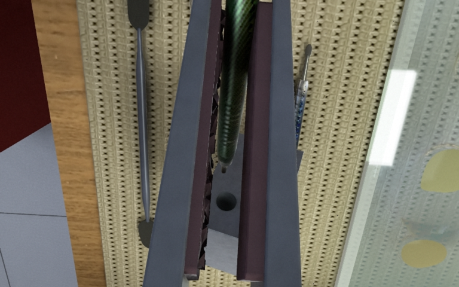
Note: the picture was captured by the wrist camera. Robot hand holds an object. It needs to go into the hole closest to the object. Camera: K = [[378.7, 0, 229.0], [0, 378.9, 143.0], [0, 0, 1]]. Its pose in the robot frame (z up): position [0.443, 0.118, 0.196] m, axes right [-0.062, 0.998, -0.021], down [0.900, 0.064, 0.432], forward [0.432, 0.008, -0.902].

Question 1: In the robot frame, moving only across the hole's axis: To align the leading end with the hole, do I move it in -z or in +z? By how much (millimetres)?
1 mm -z
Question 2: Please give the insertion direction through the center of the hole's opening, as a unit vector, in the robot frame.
[0.87, 0.00, -0.49]
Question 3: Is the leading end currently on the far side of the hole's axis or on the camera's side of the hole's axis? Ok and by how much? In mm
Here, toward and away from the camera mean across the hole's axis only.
1 mm to the camera's side
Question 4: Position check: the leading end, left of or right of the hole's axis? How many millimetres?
2 mm left
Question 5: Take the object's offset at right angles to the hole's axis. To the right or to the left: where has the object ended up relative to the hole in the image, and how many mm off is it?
To the left, 2 mm
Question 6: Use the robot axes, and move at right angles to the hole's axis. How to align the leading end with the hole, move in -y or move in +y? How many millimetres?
2 mm +y
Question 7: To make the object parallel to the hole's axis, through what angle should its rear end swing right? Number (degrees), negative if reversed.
-1
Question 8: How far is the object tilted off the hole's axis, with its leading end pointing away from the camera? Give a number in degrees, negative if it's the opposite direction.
1
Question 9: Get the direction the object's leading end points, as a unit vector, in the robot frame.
[0.87, -0.02, -0.50]
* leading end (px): (223, 171)
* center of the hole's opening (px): (226, 201)
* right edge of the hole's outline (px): (236, 202)
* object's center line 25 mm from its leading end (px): (227, 131)
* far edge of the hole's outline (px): (227, 192)
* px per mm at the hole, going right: 2.4
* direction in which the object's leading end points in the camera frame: [-0.06, 0.57, 0.82]
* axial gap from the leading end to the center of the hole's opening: 25 mm
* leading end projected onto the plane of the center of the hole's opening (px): (221, 203)
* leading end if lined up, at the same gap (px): (229, 170)
